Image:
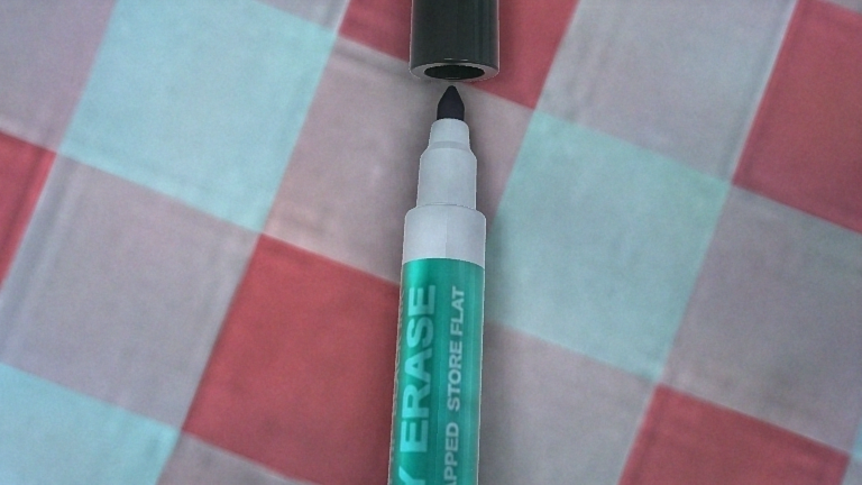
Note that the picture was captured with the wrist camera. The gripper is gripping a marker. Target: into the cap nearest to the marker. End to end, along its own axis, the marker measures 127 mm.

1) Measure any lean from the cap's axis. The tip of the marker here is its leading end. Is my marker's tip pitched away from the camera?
Yes.

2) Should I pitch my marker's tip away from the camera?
No.

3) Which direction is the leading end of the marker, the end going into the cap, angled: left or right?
right

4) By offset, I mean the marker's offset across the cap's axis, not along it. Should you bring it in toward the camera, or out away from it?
In toward the camera

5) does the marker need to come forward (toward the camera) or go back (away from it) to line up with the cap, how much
forward, 7 mm
